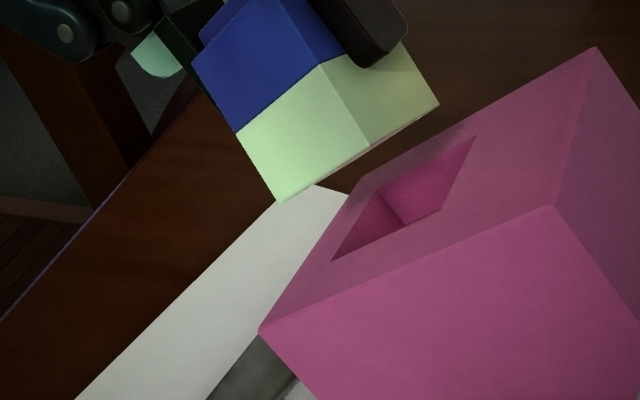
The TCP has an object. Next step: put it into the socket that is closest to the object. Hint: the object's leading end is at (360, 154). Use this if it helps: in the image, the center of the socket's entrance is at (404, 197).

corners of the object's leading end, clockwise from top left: (278, 205), (369, 146), (441, 104), (353, 161)
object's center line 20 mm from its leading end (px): (314, 82)
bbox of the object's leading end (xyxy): [278, 104, 441, 205]
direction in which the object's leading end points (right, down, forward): [0.53, 0.85, 0.01]
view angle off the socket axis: 74°
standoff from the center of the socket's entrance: 14.1 mm
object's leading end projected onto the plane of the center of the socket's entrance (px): (396, 200)

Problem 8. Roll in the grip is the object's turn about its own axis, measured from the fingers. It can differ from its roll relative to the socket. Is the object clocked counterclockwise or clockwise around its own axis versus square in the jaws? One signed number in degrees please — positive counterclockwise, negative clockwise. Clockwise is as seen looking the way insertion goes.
-7

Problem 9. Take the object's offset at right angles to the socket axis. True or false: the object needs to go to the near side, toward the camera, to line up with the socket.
True

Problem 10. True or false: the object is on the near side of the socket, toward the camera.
False

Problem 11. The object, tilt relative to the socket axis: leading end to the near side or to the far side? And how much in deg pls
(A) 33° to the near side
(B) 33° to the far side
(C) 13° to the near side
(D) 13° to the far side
C

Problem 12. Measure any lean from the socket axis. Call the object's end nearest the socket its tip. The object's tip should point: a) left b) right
b

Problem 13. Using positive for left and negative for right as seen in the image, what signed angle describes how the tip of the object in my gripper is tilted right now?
6°

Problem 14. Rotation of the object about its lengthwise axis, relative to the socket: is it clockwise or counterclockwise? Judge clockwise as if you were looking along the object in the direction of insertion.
clockwise

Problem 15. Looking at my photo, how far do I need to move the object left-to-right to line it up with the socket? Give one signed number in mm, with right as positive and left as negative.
+1.8 mm

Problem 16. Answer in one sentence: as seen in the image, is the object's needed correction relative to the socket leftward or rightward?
Its needed correction is rightward.
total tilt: 14°
